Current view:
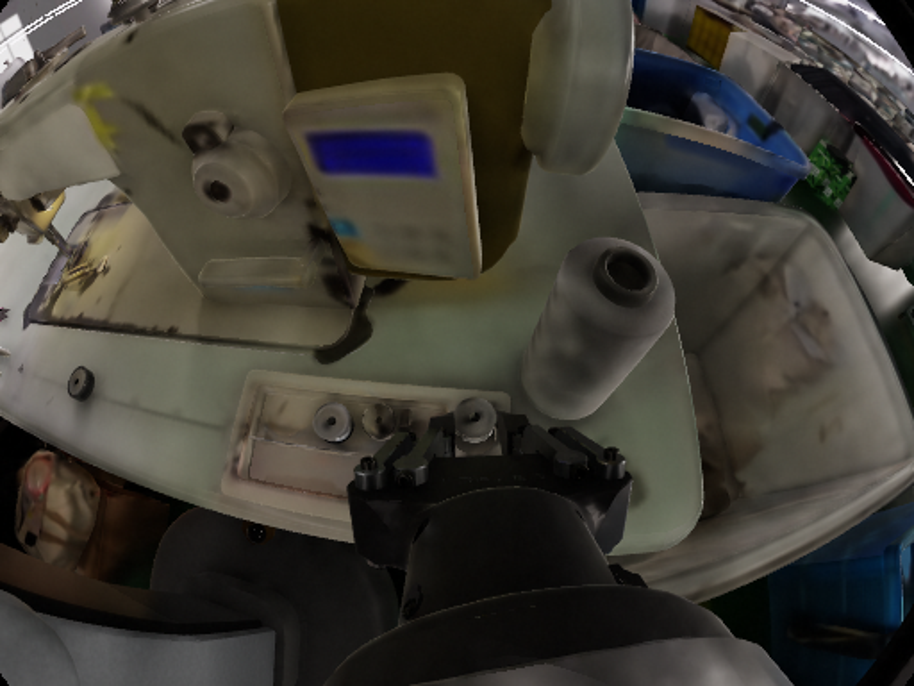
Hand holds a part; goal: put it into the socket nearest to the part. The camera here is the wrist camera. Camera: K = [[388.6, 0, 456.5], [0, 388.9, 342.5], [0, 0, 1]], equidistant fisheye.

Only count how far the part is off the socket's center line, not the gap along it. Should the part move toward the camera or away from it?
toward
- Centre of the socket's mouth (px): (473, 432)
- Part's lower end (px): (474, 422)
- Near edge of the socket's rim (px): (469, 454)
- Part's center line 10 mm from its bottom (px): (474, 417)
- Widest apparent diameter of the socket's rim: 45 px
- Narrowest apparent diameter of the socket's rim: 43 px
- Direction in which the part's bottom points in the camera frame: [0.01, 0.49, 0.87]
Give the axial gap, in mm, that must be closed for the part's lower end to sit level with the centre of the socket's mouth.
Hard to tell when looking along the axis: roughly 0 to 14 mm. A side view would help.
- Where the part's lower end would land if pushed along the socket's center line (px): (473, 423)
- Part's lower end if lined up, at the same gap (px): (473, 432)
